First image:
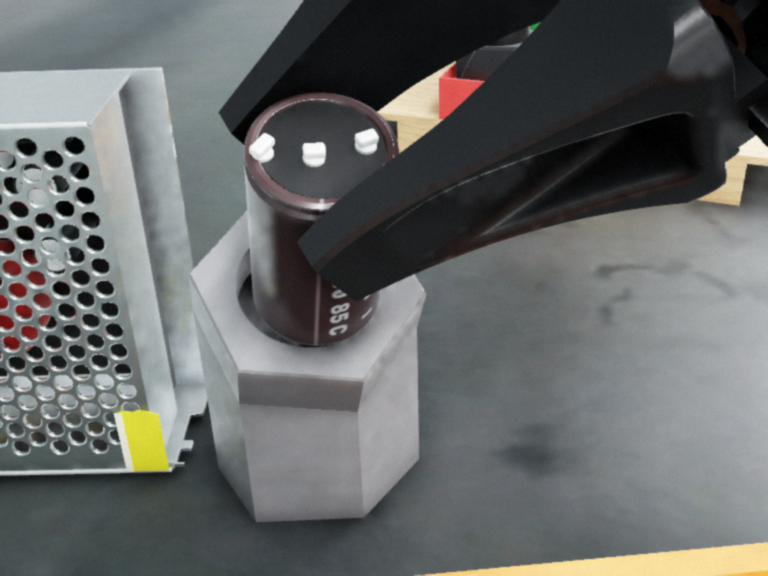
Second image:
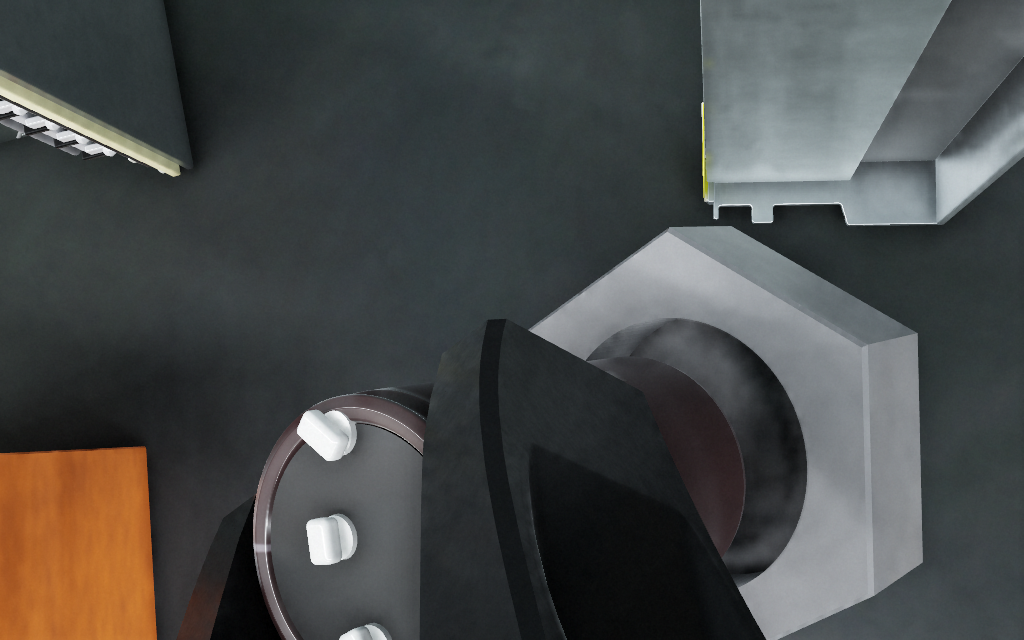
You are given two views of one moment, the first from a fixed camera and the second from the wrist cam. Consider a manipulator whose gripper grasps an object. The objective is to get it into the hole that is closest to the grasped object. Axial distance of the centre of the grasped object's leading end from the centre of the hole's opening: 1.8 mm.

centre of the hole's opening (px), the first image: (308, 283)
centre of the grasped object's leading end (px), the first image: (316, 293)
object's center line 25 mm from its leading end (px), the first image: (319, 227)
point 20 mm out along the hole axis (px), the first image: (312, 233)
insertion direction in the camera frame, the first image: [-0.11, 0.52, 0.85]
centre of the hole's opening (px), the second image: (674, 457)
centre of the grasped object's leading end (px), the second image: (640, 473)
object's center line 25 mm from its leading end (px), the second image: (522, 508)
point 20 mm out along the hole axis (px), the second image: (583, 486)
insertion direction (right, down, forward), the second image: [0.59, -0.07, 0.80]
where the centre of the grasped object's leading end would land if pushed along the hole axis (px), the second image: (648, 470)
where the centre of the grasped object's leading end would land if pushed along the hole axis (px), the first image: (315, 297)
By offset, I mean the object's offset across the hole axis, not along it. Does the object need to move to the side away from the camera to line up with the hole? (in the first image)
Yes
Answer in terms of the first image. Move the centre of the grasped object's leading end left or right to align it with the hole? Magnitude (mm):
left, 1.9 mm
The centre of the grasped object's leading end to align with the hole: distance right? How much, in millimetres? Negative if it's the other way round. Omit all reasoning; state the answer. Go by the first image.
-1.9
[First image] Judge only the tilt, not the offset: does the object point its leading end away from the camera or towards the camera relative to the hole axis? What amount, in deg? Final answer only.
towards, 1°
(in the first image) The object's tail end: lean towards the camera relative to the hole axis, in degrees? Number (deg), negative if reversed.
-1
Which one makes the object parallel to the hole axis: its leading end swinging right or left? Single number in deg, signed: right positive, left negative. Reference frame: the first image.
-1
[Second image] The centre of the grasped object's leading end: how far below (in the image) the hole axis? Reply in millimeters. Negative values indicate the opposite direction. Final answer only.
0.6
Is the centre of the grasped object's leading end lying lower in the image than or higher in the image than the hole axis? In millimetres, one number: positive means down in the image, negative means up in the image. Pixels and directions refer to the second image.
0.6
